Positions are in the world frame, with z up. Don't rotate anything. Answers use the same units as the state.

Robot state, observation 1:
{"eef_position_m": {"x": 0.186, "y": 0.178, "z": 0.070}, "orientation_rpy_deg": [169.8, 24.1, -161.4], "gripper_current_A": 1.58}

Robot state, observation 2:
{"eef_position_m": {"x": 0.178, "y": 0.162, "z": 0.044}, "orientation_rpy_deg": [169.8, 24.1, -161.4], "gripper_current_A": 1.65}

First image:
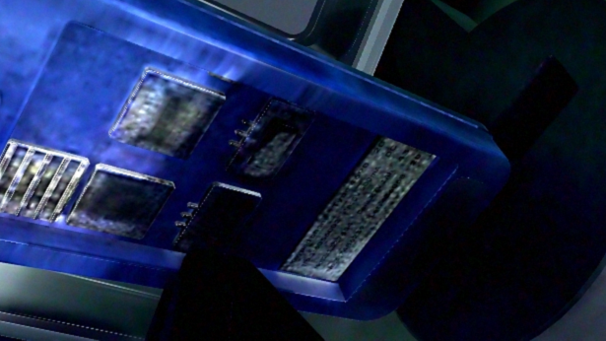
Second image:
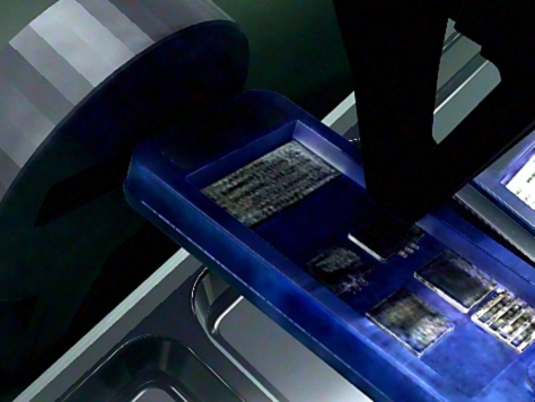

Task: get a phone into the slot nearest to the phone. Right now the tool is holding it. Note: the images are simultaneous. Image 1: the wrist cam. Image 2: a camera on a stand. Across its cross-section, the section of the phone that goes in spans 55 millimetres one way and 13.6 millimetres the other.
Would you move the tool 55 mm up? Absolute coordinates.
{"x": 0.178, "y": 0.162, "z": 0.099}

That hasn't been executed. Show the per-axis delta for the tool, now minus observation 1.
{"x": -0.008, "y": -0.016, "z": -0.026}
